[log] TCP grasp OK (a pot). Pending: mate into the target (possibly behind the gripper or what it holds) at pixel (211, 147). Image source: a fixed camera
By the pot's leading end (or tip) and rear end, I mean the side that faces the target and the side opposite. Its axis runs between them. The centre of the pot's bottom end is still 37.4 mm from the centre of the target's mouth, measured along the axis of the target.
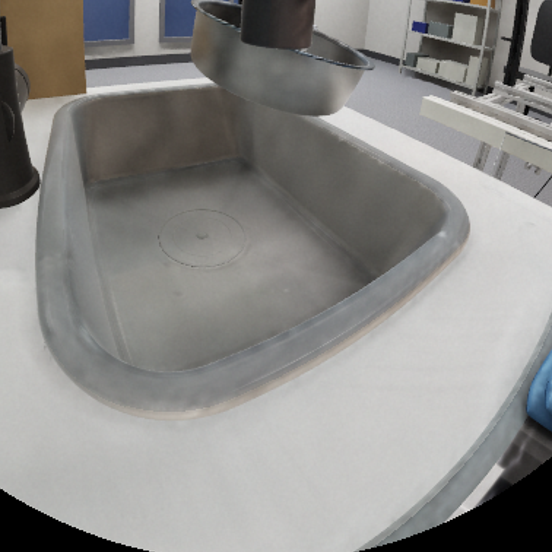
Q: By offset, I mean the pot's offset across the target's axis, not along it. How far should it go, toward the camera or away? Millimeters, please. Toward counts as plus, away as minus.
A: +11.0 mm

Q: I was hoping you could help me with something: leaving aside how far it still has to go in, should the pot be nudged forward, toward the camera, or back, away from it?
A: forward

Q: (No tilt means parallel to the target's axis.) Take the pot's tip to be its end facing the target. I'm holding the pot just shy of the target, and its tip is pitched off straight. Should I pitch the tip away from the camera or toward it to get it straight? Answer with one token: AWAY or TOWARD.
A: TOWARD

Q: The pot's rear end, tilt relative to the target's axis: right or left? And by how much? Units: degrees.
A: 14.2 degrees right
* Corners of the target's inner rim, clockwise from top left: (64, 99), (245, 82), (470, 208), (86, 399)
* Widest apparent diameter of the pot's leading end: 156 px
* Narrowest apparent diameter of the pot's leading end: 47 px
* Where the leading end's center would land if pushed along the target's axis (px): (261, 141)
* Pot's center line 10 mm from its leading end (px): (273, 62)
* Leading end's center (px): (267, 79)

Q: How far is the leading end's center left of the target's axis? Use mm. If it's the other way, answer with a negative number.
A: -28.2
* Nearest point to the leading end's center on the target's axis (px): (213, 81)
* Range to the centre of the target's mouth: 17.9 cm
